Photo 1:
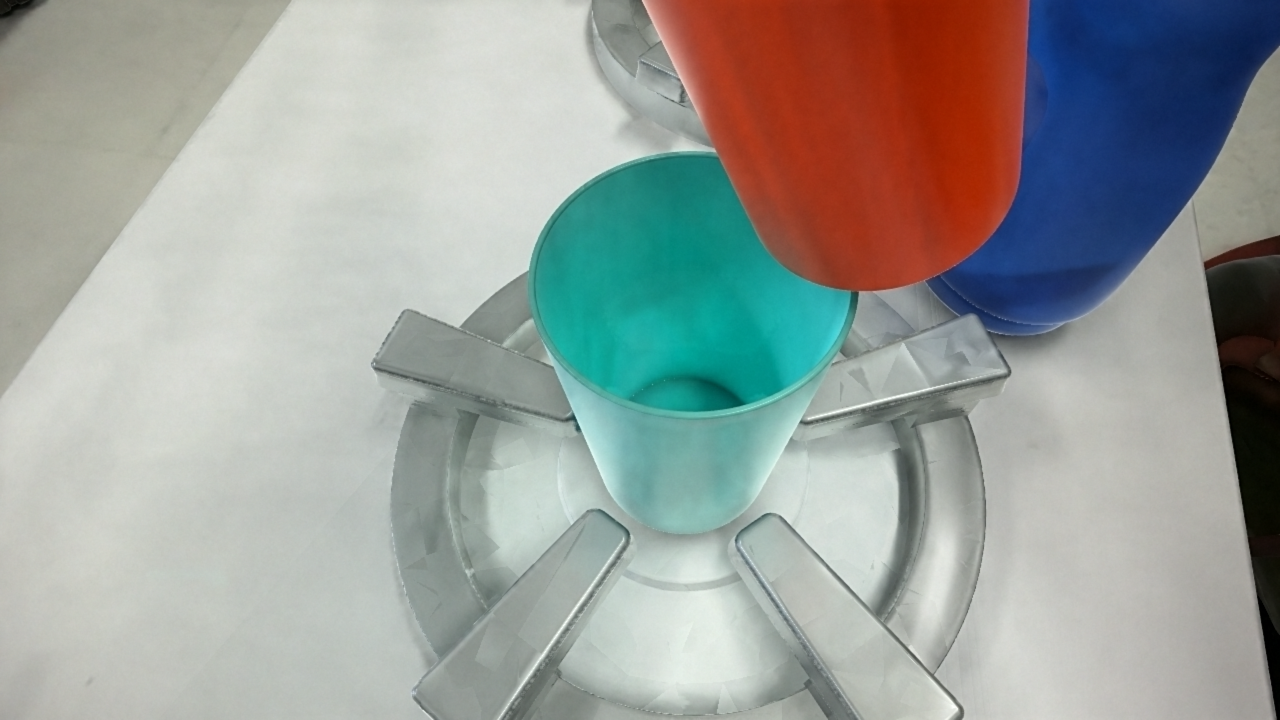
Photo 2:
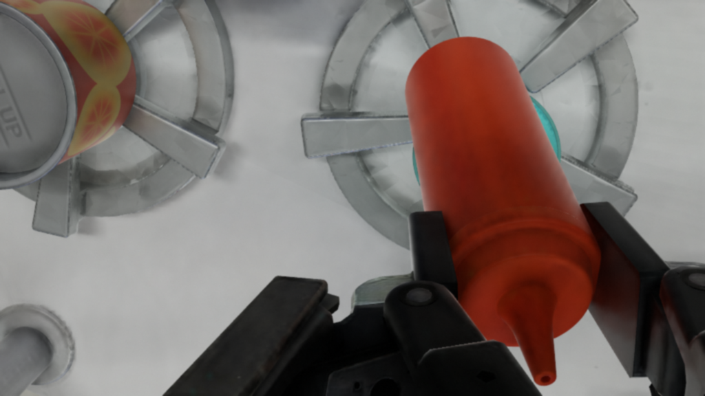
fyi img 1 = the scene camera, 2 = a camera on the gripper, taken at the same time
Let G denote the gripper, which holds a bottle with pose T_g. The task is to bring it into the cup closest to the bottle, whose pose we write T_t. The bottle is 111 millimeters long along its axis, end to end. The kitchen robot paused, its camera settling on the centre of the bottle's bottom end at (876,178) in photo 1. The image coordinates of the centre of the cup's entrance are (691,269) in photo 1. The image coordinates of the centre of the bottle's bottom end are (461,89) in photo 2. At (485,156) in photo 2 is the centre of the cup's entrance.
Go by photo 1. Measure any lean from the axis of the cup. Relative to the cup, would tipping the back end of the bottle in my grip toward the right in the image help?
Yes

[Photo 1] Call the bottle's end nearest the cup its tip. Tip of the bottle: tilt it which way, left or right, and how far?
18.7° to the left

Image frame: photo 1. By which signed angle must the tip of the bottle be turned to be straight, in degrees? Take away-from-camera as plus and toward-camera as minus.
-9.6°

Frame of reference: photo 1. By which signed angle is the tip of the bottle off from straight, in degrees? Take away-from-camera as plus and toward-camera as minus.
+9.6°

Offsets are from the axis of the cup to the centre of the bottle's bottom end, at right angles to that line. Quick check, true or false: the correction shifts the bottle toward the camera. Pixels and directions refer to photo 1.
True
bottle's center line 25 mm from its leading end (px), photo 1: (848,38)
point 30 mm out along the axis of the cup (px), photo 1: (698,105)
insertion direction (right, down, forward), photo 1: [0.03, 0.50, 0.87]
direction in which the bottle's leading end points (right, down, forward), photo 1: [0.38, 0.39, 0.84]
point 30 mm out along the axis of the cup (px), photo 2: (493,181)
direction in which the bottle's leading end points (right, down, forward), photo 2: [-0.03, -0.59, 0.80]
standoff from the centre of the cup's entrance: 11.8 mm
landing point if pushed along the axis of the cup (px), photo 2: (460,83)
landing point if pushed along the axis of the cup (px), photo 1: (857,234)
